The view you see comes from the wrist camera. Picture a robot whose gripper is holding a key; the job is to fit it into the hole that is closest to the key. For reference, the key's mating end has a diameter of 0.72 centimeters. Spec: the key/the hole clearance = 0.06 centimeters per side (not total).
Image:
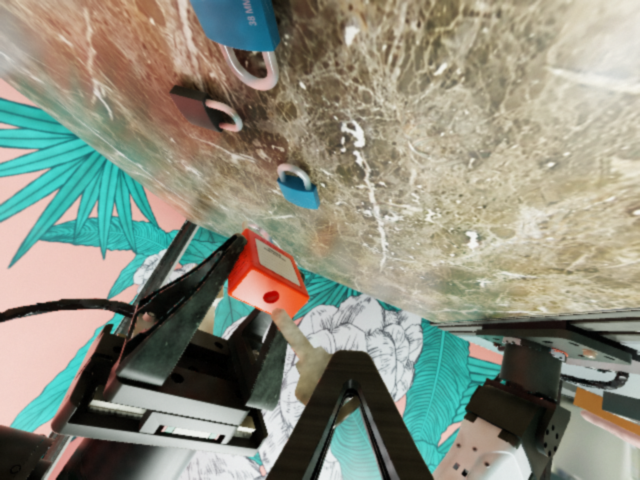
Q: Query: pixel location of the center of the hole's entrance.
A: (271,297)
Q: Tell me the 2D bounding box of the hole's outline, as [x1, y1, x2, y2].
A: [263, 290, 279, 303]
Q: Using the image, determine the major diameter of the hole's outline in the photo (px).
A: 17 px
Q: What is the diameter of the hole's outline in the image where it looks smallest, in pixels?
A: 13 px
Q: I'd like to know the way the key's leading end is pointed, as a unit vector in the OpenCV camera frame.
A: [-0.57, -0.44, 0.69]
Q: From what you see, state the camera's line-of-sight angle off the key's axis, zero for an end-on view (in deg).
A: 50.2°
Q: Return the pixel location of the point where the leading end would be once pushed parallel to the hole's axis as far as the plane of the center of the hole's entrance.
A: (272,297)
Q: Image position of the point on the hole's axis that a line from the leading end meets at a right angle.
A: (274,310)
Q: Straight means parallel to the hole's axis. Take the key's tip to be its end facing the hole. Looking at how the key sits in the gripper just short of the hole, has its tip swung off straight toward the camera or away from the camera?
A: Its tip has swung 6.0° toward the camera.
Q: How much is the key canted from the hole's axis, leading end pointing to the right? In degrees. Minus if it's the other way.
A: -17.7
